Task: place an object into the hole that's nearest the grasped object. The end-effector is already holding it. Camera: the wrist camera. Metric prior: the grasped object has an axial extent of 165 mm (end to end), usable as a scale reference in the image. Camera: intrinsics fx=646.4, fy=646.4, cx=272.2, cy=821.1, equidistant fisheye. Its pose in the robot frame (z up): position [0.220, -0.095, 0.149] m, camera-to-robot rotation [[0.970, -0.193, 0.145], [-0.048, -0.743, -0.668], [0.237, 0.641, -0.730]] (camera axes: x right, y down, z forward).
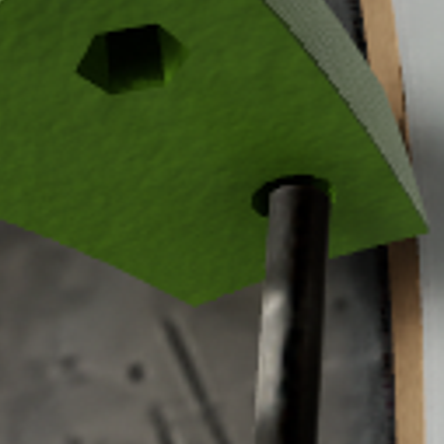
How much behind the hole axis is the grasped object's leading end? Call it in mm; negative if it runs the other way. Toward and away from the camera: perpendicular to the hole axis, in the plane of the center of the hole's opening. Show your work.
Leading end at (300, 199), hole at (293, 198)
Gap along the axis ≈ 3.5 mm
Pushed straight in, it lands at (295, 178)
Its miss has a component of 19.1 px toward the viewer
Scale that way ≈ 4.52 px/mm
Offset = 19.1 / 4.52 = 4.2 mm
So: -4.2
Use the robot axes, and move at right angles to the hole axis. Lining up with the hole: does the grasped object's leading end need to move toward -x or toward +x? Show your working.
Move to the right ≈ -0.7 mm, along [0.94, 0.15, 0.31]
Move away from the viewer ≈ 4.2 mm, along [0.34, -0.40, -0.85]
x: -0.7 × 0.94 + 4.2 × 0.34 = 0.8 mm
So: +x
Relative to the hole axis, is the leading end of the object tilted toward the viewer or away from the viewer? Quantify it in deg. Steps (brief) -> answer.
If it were straight, the object would be seen about 53° from end-on
It's seen about 58° from end-on
Its back end leans 58 - 53 = 5° away from the viewer, so its leading end points toward the viewer
So: 5° toward
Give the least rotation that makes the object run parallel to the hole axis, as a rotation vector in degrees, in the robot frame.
[-8, 4, 9]
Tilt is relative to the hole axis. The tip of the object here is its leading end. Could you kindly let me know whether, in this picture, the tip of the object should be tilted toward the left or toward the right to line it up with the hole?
The tip should be tilted toward the left.
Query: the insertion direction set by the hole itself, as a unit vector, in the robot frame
[0.00, 0.90, -0.43]
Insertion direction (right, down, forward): [-0.14, -0.95, -0.29]
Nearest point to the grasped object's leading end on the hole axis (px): (298, 218)
